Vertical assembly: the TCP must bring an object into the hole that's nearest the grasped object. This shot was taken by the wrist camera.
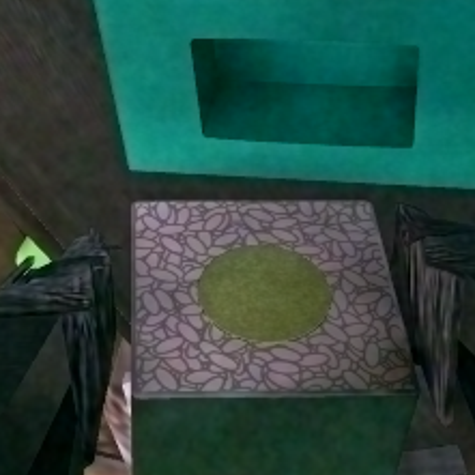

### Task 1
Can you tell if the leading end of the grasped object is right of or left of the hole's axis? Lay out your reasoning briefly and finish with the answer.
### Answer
Leading end at (248, 246), hole at (304, 94)
Gap along the axis ≈ 34.6 mm
Pushed straight in, it lands at (275, 102)
Its miss has a component of 26.9 px left
Scale that way ≈ 5.6 px/mm
Offset = 26.9 / 5.6 = 4.8 mm
Final answer: left
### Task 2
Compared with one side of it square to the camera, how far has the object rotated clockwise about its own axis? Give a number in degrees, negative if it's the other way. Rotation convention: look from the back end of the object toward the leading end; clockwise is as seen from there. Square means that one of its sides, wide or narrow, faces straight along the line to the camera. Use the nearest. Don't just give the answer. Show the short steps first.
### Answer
Across its leading end, its midline runs from (131, 247) to (362, 246)
Square to the camera, that would run from (132, 258) to (363, 234)
So it's rolled about 8° clockwise
Final answer: 8
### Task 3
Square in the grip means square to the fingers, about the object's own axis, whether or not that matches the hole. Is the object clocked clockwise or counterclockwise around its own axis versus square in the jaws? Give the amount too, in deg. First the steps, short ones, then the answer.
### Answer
Across its leading end, its midline runs from (131, 247) to (362, 246)
Square in the fingers, that would run from (131, 254) to (363, 238)
So it's rolled about 5° clockwise
Final answer: 5° clockwise
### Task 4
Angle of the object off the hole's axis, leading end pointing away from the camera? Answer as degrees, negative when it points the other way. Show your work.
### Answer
If it were straight, the object would be seen about 50° from end-on
It's seen about 45° from end-on
Its back end leans 50 - 45 = 5° closer to the camera, so its leading end points farther from the camera
Final answer: 5
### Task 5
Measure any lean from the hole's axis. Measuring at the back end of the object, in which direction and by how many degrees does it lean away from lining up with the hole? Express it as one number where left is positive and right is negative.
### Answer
-12°
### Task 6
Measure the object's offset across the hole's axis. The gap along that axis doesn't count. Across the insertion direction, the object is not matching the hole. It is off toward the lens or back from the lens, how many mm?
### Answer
Back from the lens, 3.1 mm.
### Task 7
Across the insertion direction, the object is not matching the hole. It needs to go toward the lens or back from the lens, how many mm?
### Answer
Toward the lens, 3.1 mm.
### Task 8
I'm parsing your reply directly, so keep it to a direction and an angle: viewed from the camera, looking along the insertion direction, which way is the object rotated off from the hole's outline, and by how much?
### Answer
clockwise 8°
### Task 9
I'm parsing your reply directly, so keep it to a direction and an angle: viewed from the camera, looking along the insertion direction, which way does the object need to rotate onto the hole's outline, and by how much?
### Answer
counterclockwise 8°
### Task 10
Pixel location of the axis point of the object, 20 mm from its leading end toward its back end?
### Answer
(258, 345)
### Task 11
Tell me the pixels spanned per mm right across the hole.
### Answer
5.6
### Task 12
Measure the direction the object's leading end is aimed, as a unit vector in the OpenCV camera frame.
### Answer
[-0.07, -0.69, 0.72]
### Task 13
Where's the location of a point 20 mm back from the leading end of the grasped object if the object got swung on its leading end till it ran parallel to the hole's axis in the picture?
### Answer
(228, 349)
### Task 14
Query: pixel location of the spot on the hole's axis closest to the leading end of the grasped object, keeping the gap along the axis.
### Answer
(280, 239)
